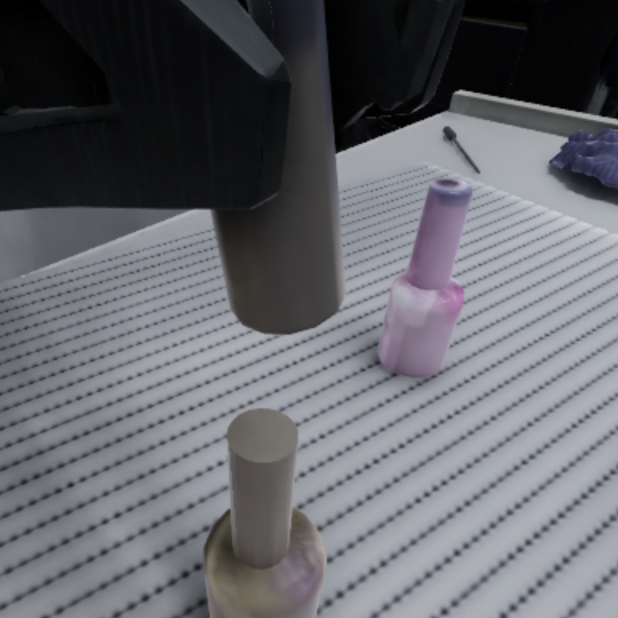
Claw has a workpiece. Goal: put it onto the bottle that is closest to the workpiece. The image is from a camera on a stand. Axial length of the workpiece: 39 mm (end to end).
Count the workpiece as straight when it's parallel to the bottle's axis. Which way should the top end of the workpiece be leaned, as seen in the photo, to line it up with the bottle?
Right
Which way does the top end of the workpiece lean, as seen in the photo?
Left
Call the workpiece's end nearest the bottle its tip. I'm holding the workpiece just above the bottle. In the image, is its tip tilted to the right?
Yes
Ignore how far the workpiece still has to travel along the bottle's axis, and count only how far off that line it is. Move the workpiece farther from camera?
No
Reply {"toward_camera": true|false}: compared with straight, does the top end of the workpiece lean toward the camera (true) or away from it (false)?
{"toward_camera": true}
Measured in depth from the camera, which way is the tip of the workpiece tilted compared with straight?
Away from the camera
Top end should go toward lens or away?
away
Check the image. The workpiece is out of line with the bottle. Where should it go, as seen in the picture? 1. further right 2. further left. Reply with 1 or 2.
2
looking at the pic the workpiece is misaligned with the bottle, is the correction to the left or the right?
to the left
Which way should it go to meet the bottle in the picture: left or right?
Left
